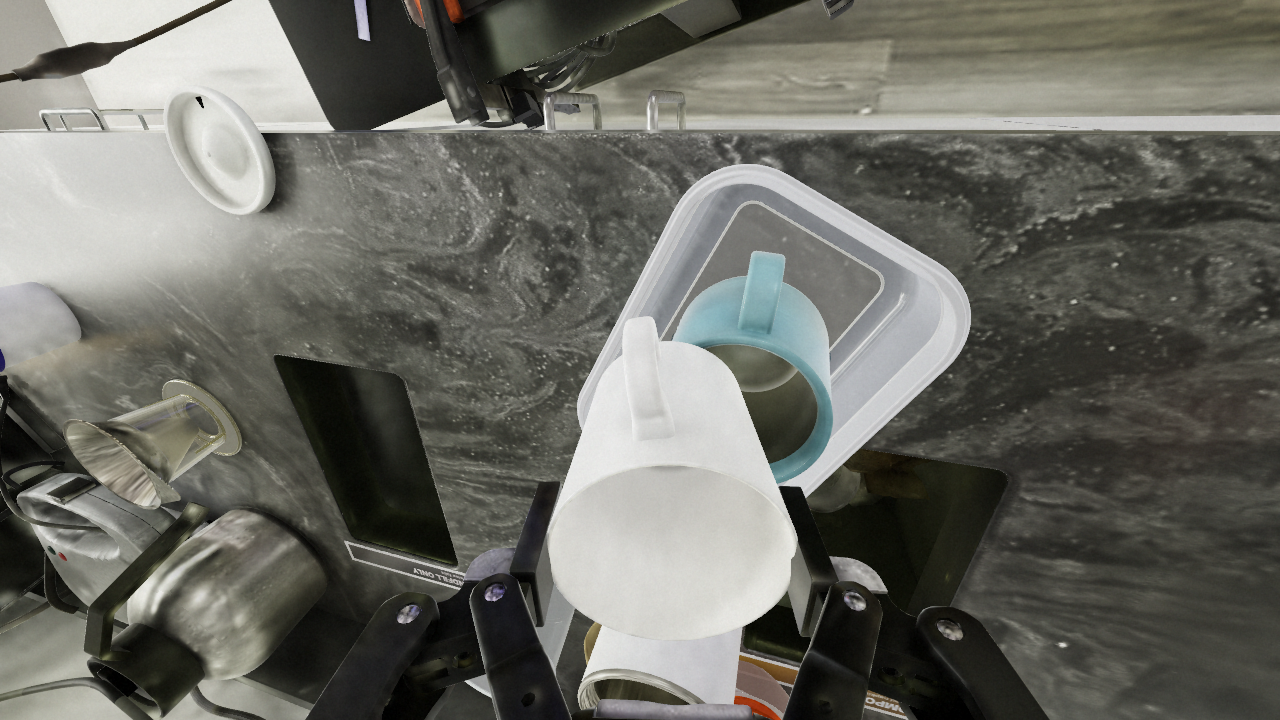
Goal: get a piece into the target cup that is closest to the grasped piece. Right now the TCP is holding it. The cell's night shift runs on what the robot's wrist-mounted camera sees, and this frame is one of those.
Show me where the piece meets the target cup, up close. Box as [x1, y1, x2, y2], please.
[440, 190, 960, 710]
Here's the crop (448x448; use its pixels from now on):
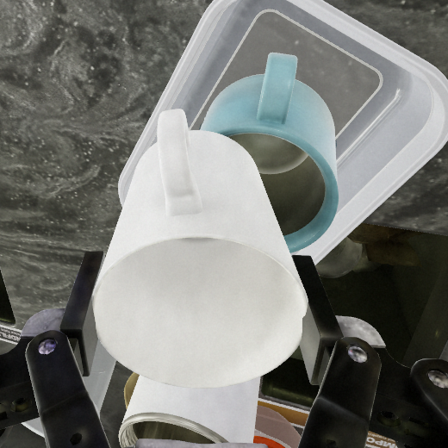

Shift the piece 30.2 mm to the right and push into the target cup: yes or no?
No. Swing the piece's tail end 13° to the left and 5° away from the viewer, pivoting on its leading end. Then make that move, and guide it straight in.

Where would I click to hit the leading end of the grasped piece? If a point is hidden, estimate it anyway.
[196, 187]

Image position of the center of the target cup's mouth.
[254, 197]

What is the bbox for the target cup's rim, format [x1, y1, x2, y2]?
[185, 133, 331, 252]

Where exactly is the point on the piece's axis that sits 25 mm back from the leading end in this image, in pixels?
[196, 216]

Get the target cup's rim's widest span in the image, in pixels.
148

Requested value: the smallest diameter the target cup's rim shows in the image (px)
117

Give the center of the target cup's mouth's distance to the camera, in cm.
21.7 cm

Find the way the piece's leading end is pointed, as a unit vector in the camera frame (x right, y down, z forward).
[0.04, -0.45, 0.89]

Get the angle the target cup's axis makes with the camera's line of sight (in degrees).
35

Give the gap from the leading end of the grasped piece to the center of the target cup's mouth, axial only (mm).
8.7

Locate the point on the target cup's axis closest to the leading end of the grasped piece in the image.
[252, 206]

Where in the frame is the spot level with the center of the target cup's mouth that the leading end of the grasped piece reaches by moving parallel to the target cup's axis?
[199, 178]

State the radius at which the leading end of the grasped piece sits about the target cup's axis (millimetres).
30.2
